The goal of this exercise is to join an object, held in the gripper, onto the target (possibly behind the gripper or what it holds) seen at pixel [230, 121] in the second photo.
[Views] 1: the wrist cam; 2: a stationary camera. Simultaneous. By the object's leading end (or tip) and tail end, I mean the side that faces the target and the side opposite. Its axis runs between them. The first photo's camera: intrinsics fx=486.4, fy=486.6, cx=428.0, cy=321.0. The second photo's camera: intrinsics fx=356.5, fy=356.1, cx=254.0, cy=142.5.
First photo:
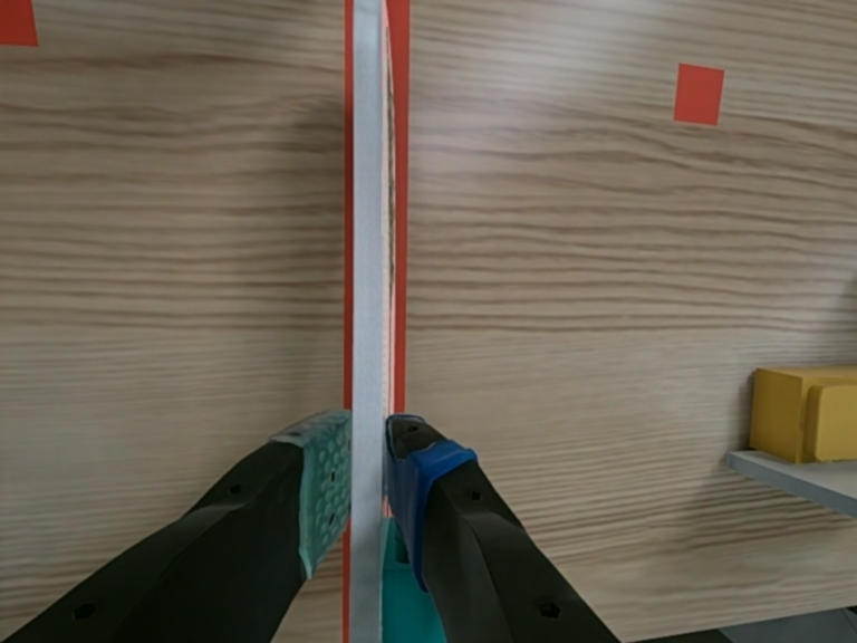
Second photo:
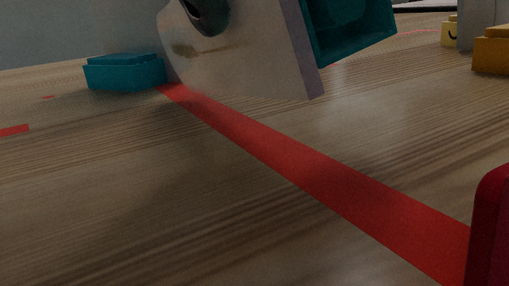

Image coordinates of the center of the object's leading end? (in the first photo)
(384, 312)
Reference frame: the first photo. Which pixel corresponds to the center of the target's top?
(375, 310)
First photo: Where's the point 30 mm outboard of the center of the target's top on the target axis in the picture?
(388, 318)
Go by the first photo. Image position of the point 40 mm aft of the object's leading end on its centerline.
(373, 300)
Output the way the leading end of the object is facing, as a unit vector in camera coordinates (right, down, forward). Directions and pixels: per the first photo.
[-0.03, 0.05, 1.00]
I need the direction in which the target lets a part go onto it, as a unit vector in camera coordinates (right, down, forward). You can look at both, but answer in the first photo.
[-0.22, -0.09, 0.97]
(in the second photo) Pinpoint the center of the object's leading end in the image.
(228, 94)
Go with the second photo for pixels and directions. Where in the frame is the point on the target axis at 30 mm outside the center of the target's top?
(221, 59)
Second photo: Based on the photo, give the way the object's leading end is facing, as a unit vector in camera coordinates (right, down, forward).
[0.33, 0.89, 0.32]
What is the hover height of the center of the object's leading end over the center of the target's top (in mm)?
13.4 mm
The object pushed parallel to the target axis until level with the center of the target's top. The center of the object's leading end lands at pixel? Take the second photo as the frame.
(231, 120)
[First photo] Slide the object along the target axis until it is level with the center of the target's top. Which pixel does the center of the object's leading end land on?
(378, 309)
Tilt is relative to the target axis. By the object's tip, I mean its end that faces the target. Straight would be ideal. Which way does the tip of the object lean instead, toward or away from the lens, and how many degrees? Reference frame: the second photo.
Toward the lens, 3°
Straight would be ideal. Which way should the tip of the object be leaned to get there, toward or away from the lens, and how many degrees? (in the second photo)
Away from the lens, 3°
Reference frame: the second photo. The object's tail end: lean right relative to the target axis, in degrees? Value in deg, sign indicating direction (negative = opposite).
-13
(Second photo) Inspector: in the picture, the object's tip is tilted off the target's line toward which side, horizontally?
Right
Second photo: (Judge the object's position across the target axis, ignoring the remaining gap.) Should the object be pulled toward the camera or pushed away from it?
pulled
